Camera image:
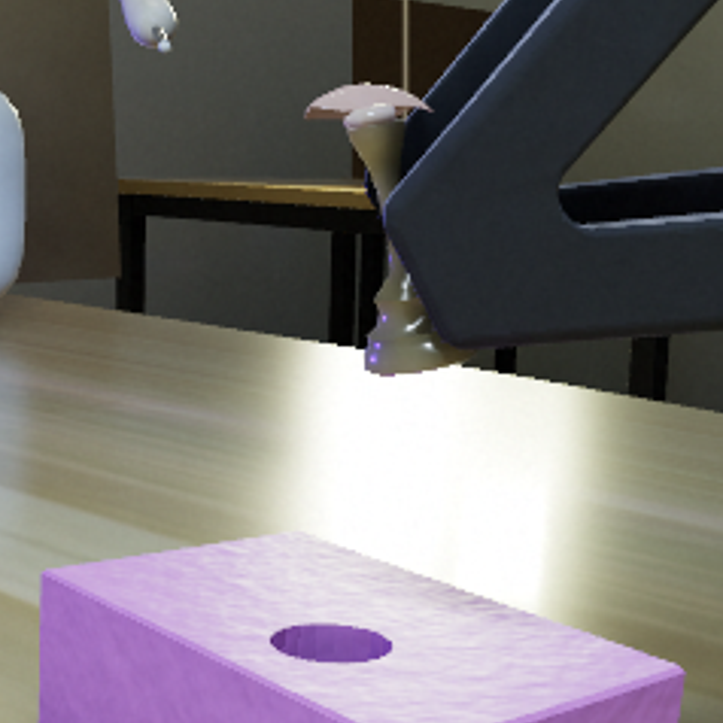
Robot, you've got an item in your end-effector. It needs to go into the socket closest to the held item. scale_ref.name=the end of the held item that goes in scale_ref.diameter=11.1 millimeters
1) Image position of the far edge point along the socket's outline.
(334, 623)

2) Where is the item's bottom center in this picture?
(423, 362)

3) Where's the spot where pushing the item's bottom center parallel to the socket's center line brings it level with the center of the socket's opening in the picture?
(405, 629)

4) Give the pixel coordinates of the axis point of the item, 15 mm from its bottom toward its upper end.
(392, 205)

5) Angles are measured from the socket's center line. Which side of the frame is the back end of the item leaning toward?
Left

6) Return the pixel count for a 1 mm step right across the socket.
10.5

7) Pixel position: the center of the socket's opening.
(331, 642)

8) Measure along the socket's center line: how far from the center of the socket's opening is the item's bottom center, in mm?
26 mm

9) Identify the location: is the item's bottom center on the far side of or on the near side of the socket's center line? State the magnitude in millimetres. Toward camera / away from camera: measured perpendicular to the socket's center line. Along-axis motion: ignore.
6 mm to the far side

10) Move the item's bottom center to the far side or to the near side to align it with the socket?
Near side

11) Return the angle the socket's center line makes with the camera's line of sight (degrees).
71

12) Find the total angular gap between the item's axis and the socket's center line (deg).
13
